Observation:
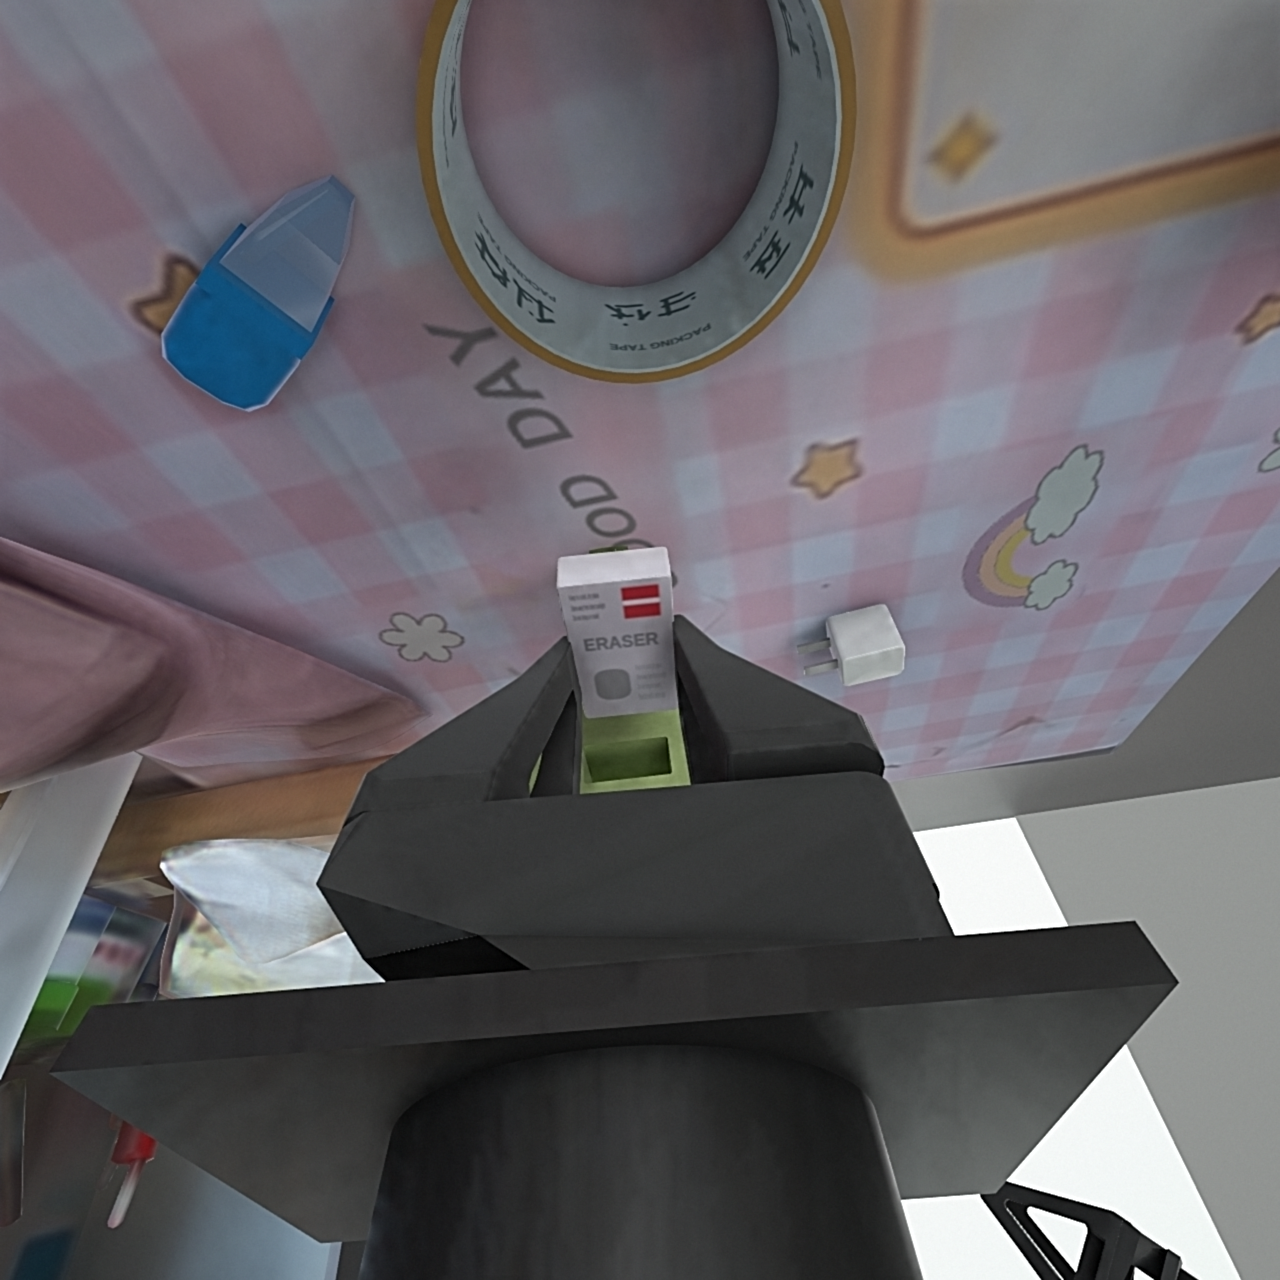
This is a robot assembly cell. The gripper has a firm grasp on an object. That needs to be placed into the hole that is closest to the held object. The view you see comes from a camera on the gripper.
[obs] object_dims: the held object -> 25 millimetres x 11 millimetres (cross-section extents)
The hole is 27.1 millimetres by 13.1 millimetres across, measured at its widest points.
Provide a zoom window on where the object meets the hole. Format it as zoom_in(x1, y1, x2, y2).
zoom_in(540, 510, 840, 810)
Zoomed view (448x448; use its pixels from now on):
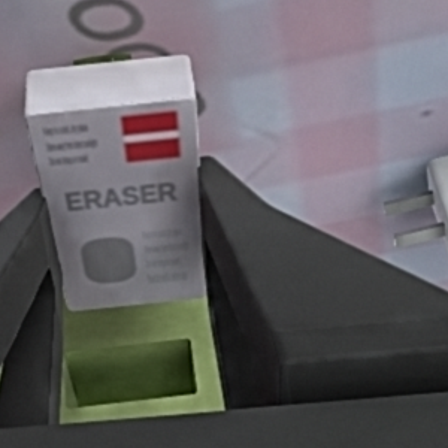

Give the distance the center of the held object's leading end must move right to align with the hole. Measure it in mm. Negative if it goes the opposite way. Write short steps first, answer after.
Leading end at [136, 282], hole at [129, 372]
Gap along the axis ≈ 31.9 mm
Pushed straight in, it lands at [148, 366]
Its miss has a component of 19.5 px right
Scale that way ≈ 4.8 px/mm
Offset = 19.5 / 4.8 = 4.1 mm
Answer: -4.1

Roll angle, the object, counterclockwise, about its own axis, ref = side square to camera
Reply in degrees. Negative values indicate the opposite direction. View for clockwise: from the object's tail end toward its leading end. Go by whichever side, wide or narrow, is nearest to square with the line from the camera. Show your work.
Across its leading end, its midline runs from [68, 289] to [204, 275]
Square to the camera, that would run from [68, 292] to [204, 273]
So it's rolled about 3° clockwise
Answer: -3

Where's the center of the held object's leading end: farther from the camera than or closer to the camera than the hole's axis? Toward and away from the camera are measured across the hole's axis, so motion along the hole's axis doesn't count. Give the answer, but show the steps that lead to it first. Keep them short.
Leading end at [136, 282], hole at [129, 372]
Gap along the axis ≈ 31.9 mm
Pushed straight in, it lands at [148, 366]
Its miss has a component of 3.2 px farther from the camera
Scale that way ≈ 4.3 px/mm
Offset = 3.2 / 4.3 = 0.7 mm
Answer: Farther

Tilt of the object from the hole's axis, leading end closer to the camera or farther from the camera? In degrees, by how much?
Closer, 7°

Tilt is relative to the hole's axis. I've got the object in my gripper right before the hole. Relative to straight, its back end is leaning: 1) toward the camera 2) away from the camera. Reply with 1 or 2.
2
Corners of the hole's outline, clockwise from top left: [63, 352], [190, 337], [197, 393], [65, 409]
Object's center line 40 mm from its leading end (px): [112, 114]
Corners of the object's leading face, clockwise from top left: [68, 266], [201, 253], [207, 299], [68, 313]
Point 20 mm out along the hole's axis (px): [120, 323]
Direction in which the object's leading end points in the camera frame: [0.08, 0.71, 0.70]
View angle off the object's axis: 40°
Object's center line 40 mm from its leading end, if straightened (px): [115, 135]
